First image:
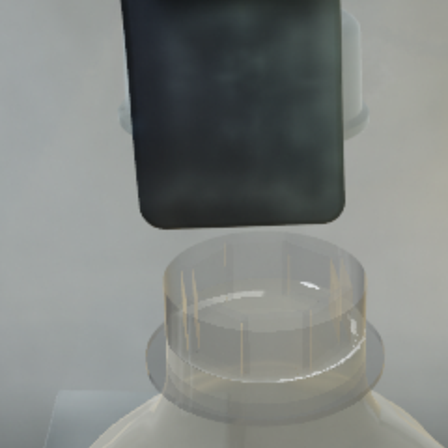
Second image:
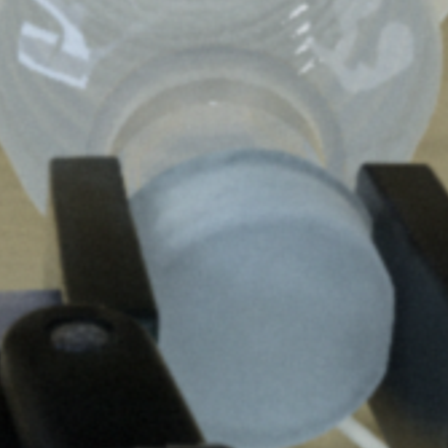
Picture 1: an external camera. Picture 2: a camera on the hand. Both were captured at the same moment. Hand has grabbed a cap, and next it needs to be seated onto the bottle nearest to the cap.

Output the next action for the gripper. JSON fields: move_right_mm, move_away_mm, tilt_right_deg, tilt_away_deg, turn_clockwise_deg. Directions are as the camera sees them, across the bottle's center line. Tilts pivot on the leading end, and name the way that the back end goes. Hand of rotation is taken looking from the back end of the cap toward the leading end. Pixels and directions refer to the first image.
{"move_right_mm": 2.2, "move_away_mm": -1.2, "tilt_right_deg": 1, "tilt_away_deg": -7, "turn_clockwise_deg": 0}
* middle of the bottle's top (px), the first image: [266, 275]
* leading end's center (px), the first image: [246, 118]
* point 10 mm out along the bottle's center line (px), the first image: [265, 204]
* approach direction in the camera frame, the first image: [-0.08, 0.84, 0.53]
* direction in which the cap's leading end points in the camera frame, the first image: [-0.05, 0.90, 0.42]
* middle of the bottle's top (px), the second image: [217, 207]
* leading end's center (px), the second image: [237, 278]
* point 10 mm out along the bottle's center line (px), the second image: [220, 247]
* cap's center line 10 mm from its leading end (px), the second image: [255, 327]
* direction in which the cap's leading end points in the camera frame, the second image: [0.00, -0.38, 0.93]
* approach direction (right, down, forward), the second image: [0.13, -0.38, 0.91]
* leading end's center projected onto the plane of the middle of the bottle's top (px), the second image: [229, 190]
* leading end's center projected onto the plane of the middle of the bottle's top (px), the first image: [248, 271]
